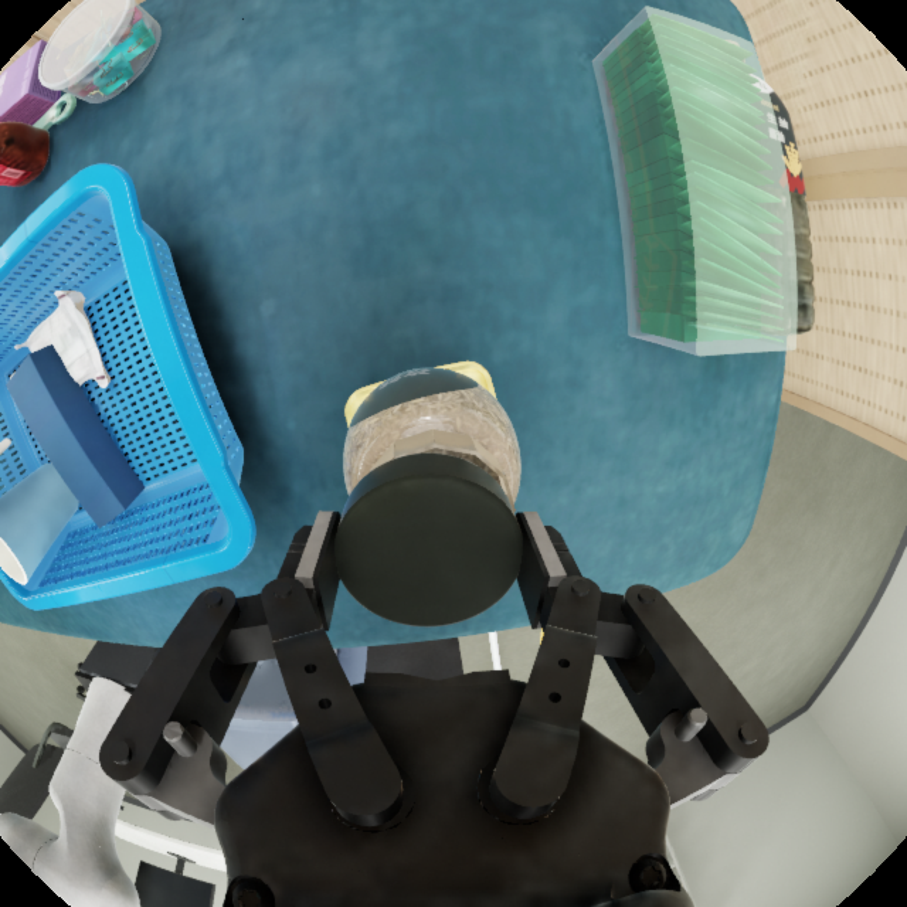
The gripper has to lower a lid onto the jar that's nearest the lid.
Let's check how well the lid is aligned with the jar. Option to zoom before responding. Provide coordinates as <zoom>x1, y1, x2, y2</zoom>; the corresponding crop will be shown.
<zoom>330, 350, 610, 630</zoom>
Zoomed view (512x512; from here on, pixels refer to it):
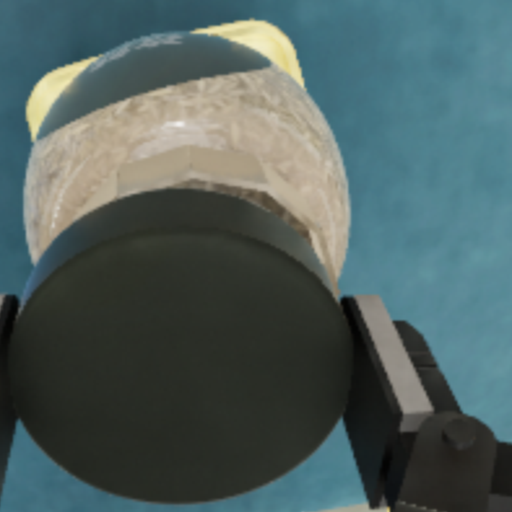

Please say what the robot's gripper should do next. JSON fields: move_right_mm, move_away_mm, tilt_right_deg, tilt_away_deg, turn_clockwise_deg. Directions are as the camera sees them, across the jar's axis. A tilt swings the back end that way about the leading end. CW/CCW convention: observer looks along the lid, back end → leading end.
{"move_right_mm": 4.8, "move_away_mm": -4.7, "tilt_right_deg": 1, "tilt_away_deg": -1, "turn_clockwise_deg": 0}

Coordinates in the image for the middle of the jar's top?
[200, 304]

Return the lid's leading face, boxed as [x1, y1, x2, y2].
[23, 185, 333, 445]

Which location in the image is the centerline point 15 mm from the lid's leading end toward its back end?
[181, 374]

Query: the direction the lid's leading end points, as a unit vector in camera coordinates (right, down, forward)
[-0.08, -0.39, 0.92]

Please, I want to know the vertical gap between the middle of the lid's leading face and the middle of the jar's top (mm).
1.2 mm

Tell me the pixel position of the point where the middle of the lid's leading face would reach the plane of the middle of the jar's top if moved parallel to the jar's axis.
[178, 326]

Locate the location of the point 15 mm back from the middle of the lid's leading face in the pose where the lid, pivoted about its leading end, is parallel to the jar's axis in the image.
[182, 373]

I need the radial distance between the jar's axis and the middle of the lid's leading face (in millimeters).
6.7 mm
